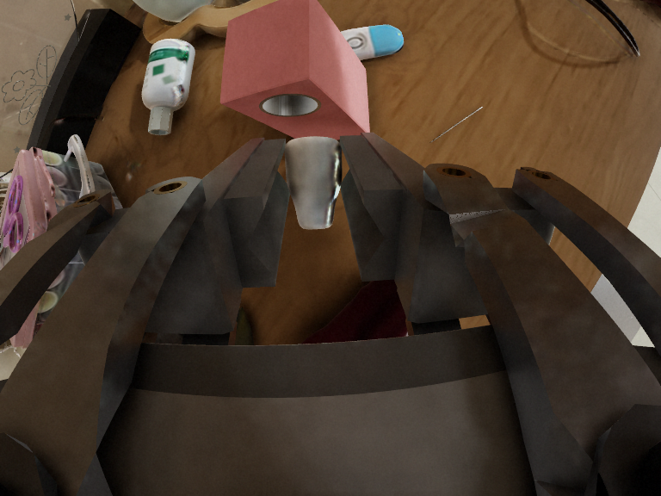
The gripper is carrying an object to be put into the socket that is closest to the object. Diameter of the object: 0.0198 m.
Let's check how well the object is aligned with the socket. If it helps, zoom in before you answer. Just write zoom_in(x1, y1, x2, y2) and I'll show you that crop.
zoom_in(220, 20, 480, 280)
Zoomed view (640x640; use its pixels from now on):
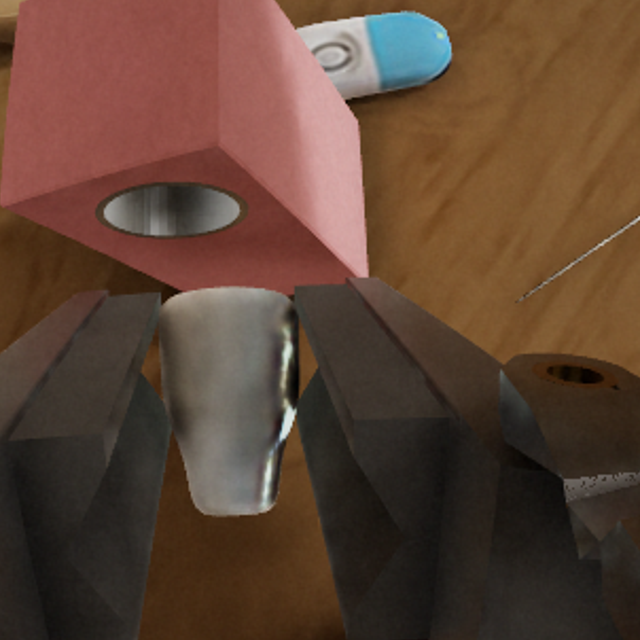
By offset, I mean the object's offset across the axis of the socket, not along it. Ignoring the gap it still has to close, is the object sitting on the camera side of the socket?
Yes
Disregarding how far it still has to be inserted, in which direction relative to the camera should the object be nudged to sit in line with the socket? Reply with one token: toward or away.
away
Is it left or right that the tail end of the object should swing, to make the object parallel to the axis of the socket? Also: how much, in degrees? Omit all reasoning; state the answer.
0 degrees
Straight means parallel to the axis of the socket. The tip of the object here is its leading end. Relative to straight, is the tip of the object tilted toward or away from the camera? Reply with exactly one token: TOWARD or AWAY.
TOWARD
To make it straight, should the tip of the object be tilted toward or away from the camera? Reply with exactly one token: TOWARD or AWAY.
AWAY
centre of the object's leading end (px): (227,300)
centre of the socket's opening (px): (171,212)
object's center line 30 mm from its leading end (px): (232,512)
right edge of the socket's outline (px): (239,211)
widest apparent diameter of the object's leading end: 137 px
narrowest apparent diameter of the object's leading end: 31 px
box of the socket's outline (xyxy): [104, 185, 239, 236]
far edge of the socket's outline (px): (174,235)
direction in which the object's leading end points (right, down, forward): [-0.02, -0.99, -0.10]
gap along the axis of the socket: 16.5 mm
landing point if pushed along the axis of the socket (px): (225,195)
